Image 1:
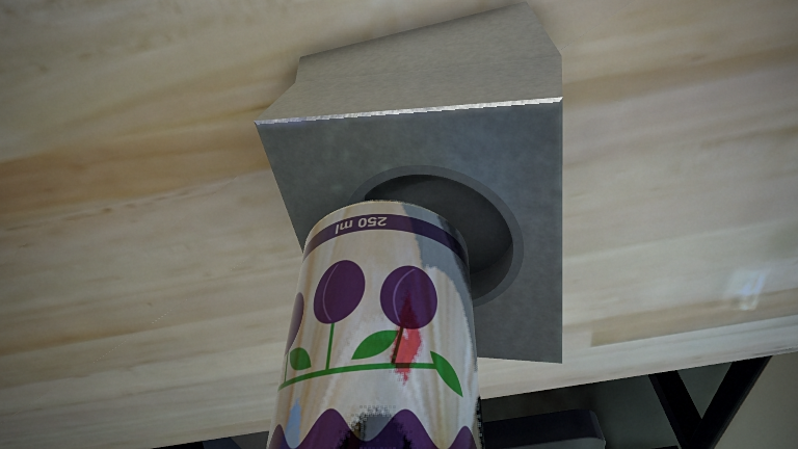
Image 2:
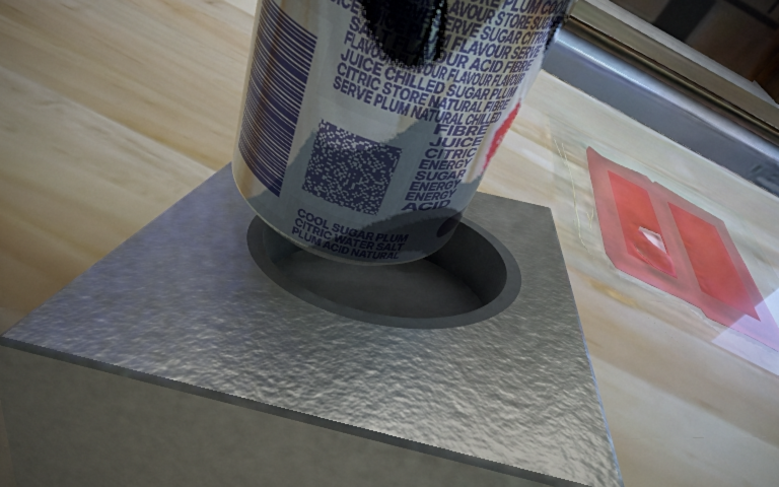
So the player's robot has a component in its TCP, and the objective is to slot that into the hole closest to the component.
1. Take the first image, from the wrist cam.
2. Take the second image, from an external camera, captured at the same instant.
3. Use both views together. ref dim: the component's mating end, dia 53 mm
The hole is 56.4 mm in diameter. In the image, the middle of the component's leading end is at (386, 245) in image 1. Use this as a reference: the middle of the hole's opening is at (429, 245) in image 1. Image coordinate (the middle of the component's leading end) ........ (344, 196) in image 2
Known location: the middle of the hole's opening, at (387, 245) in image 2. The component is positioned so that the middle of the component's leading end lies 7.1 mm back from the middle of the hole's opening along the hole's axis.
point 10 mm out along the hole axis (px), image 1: (423, 264)
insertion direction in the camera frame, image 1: [0.24, -0.59, 0.77]
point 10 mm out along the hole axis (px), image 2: (394, 206)
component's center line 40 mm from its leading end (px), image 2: (398, 38)
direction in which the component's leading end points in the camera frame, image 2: [-0.31, 0.70, 0.64]
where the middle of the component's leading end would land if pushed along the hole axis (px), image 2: (340, 223)
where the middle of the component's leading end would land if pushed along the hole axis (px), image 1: (392, 232)
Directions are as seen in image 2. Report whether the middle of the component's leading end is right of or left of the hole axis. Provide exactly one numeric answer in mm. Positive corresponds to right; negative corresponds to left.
-11.7
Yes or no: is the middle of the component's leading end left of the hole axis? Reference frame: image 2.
yes
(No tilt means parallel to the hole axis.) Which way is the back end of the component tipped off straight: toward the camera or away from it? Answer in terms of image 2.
The back end is tipped toward the camera.
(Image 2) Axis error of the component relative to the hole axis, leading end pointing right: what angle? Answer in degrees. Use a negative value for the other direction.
-9
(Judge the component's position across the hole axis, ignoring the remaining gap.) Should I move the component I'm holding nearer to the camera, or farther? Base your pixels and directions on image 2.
I should move it nearer.
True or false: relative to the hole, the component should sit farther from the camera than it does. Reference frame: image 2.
False
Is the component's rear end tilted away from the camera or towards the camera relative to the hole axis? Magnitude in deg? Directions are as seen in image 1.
away, 7°
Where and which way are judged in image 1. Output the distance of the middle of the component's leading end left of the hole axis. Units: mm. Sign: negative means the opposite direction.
13.6
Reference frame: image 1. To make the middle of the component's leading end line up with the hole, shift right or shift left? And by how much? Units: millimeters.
right, 13.6 mm
